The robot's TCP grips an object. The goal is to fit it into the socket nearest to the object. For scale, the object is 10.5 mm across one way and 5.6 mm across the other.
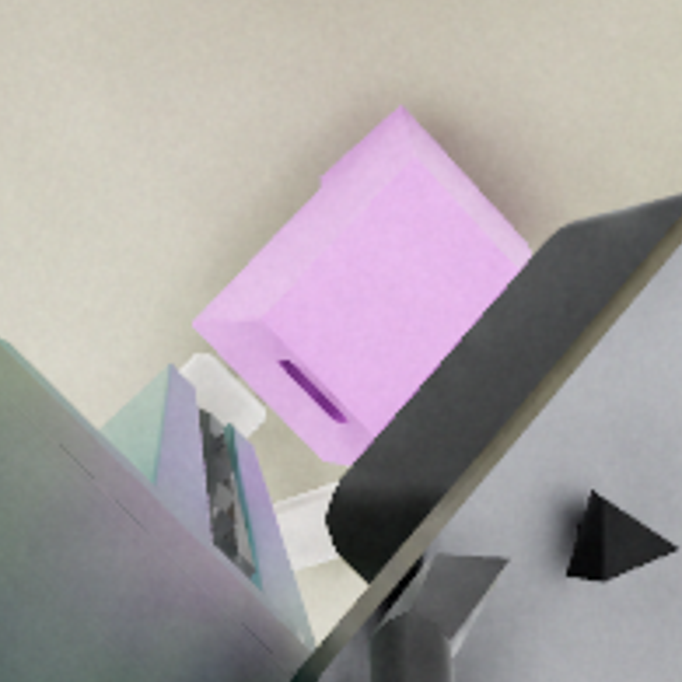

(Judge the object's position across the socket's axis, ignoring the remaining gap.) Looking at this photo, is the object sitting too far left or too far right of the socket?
It's sitting too far left.

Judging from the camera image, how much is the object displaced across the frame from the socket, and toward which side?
7.6 mm toward the left

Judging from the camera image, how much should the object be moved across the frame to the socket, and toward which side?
7.6 mm toward the right

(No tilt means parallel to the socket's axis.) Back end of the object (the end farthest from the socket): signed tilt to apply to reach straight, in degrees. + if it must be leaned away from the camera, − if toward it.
-4°

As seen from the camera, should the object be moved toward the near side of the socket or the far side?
far
